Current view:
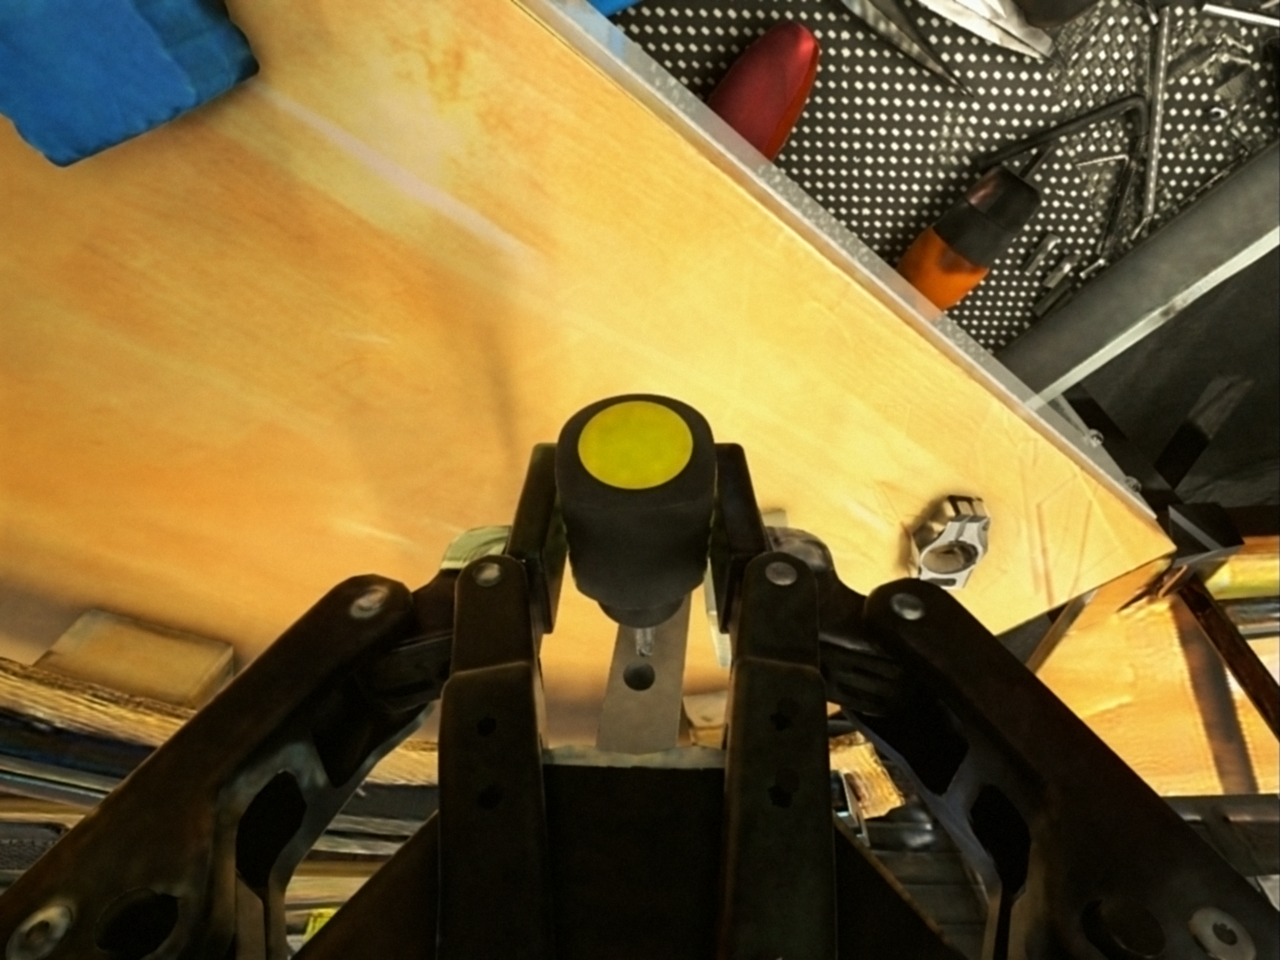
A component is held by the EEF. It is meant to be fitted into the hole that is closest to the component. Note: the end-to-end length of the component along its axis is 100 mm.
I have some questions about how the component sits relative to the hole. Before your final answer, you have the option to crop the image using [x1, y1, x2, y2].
[570, 570, 730, 730]
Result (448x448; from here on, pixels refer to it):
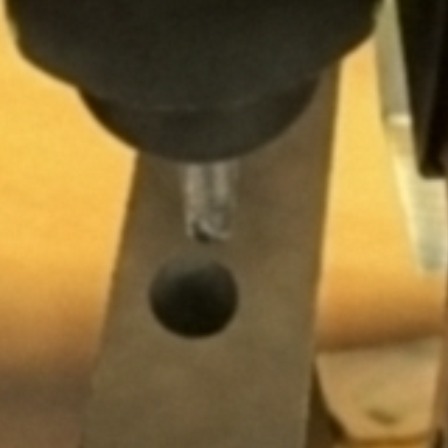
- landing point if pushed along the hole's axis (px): (209, 261)
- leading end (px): (212, 239)
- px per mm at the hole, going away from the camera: 8.3
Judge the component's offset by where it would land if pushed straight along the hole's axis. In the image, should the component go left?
Yes
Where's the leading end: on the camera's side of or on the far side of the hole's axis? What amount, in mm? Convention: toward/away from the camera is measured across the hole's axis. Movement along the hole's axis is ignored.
far side, 4.4 mm
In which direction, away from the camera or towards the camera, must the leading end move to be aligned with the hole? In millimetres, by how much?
towards, 4.4 mm
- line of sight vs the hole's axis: 28.3°
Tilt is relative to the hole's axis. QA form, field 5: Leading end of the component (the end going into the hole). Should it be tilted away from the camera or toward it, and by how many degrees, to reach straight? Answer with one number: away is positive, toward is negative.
-7.2°
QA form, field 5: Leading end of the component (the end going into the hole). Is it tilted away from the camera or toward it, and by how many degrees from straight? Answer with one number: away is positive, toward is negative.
7.2°
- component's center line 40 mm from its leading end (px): (203, 62)
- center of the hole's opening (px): (194, 295)
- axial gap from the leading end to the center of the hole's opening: 4.9 mm
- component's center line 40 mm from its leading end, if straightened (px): (240, 20)
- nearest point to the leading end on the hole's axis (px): (196, 273)
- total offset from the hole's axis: 4.5 mm
